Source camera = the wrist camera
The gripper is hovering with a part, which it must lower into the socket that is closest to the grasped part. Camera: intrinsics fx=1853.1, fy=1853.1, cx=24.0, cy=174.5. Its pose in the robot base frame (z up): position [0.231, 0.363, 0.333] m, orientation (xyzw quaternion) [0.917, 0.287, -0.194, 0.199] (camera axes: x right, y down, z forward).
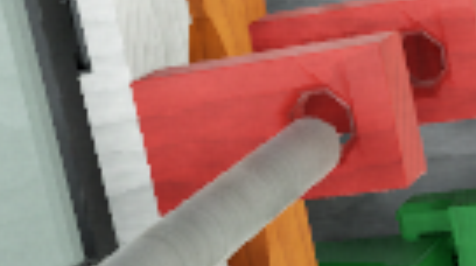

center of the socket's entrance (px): [315, 126]
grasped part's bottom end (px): [325, 135]
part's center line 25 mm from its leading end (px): [260, 186]
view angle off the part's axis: 24 deg
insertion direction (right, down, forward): [0.47, -0.25, 0.85]
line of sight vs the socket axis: 24 deg
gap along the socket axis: 2.9 mm
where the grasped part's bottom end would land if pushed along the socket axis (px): [333, 130]
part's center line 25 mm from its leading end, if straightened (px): [257, 183]

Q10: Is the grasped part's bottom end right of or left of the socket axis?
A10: right

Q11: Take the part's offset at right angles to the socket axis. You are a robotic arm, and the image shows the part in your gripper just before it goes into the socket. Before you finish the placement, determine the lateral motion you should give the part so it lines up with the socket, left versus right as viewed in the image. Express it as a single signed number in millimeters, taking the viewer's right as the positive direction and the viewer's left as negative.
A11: -2.4 mm

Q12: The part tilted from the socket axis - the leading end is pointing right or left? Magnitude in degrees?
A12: 1 deg left

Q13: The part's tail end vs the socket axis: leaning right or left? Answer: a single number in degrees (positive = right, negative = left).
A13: 1

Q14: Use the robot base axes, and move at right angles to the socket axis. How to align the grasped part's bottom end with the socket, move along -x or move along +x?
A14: -x

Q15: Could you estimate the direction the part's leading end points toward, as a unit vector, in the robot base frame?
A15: [-0.02, 0.00, -1.00]

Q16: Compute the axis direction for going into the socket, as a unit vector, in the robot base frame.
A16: [0.00, 0.00, -1.00]
